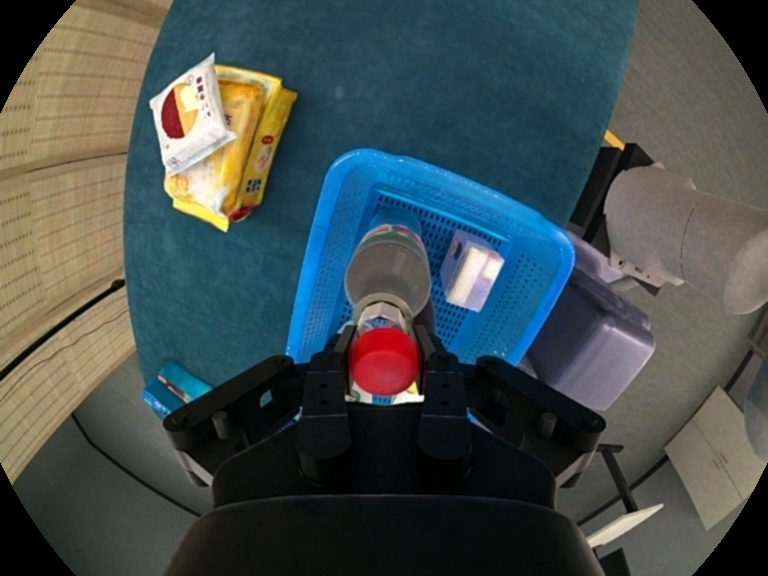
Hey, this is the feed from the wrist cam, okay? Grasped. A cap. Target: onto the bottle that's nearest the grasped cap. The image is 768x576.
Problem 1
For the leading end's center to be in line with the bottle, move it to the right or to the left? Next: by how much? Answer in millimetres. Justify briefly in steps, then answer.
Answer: Leading end at [384, 353], bottle at [380, 334]
Gap along the axis ≈ 11.1 mm
Pushed straight on, it lands at [386, 340]
Its miss has a component of 6.6 px to the right
Scale that way ≈ 1.97 px/mm
Offset = 6.6 / 1.97 = 3.4 mm
Final answer: left, 3.4 mm
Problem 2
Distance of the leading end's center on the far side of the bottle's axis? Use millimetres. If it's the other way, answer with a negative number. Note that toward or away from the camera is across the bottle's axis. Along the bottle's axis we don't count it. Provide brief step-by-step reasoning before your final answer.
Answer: Leading end at [384, 353], bottle at [380, 334]
Gap along the axis ≈ 11.1 mm
Pushed straight on, it lands at [386, 340]
Its miss has a component of 4.8 px further from the camera
Scale that way ≈ 1.61 px/mm
Offset = 4.8 / 1.61 = 3.0 mm
Final answer: 3.0
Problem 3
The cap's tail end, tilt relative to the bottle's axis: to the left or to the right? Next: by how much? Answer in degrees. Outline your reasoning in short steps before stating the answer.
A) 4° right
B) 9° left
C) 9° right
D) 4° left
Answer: Leading end at [384, 353]
10 mm back along its center line: [384, 367]
If it were straight, that would be at [383, 367]
The difference has a component of 1.5 px to the right
At about 2.21 px/mm, that's 1.5 / 2.21 = 0.7 mm
Its tail end leans asin(0.7 / 10) = 4° that way, so its leading end points to the left
Final answer: A
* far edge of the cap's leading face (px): [381, 376]
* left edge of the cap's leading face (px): [352, 350]
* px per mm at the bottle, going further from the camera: 1.6
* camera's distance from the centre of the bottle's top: 14.8 cm
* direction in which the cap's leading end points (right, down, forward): [0.00, -0.43, 0.90]
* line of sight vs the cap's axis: 38°
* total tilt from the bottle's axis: 4°
